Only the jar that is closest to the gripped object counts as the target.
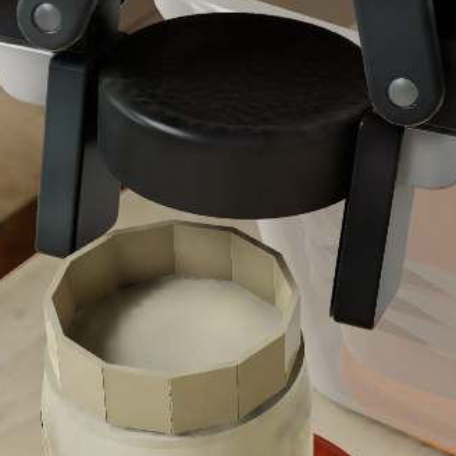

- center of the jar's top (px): (171, 294)
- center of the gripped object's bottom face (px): (237, 150)
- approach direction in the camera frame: [0.05, 0.79, 0.61]
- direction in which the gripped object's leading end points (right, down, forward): [-0.04, 0.85, 0.53]
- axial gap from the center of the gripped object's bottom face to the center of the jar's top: 13 mm
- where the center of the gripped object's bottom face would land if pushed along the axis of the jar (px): (239, 209)
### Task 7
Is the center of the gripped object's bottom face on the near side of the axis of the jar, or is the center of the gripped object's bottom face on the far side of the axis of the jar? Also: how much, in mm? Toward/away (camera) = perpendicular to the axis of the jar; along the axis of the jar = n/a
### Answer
24 mm to the far side
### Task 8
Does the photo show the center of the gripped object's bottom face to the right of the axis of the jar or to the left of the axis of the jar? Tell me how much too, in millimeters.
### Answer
12 mm right
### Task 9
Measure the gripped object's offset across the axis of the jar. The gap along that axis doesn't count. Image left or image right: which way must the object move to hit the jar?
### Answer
Image left
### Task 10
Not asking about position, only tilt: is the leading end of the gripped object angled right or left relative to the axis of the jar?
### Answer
left
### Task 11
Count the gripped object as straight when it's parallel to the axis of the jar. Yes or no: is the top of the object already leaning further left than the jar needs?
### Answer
no
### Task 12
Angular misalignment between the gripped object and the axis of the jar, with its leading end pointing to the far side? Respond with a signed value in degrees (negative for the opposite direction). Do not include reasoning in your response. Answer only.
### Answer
-5
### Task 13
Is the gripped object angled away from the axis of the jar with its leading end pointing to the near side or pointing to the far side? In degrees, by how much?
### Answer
5° to the near side
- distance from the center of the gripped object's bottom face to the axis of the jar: 27 mm
